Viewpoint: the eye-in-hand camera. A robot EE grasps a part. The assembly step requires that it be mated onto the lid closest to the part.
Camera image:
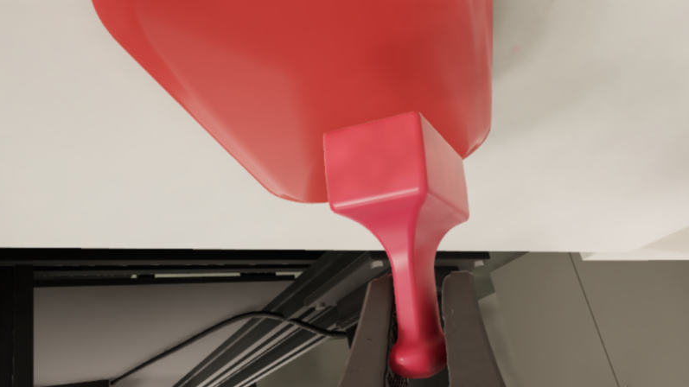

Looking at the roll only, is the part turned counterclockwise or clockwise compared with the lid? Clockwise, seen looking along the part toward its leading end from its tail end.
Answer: Counterclockwise

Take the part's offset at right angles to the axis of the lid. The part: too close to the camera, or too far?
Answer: Too close

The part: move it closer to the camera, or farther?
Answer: Farther

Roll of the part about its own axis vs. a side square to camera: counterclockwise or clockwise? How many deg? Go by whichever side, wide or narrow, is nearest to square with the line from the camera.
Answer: Counterclockwise, 17°

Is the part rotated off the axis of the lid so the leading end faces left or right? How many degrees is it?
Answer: Right, 8°

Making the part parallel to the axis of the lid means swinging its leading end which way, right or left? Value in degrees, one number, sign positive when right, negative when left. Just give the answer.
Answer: -8

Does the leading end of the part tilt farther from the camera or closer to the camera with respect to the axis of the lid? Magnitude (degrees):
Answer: Closer, 12°

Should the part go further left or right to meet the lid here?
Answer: left

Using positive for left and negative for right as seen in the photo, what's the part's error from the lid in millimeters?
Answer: -9.3 mm

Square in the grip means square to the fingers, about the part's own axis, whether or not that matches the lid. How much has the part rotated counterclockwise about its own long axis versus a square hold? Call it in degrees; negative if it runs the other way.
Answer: 10
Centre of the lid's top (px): (351, 103)
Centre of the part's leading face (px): (400, 146)
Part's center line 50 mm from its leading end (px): (424, 360)
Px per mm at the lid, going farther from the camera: 2.2
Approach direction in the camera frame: [-0.22, -0.92, 0.33]
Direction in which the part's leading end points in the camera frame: [-0.10, -0.99, 0.12]
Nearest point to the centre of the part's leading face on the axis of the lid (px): (370, 179)
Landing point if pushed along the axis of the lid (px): (378, 65)
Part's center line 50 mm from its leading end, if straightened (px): (457, 354)
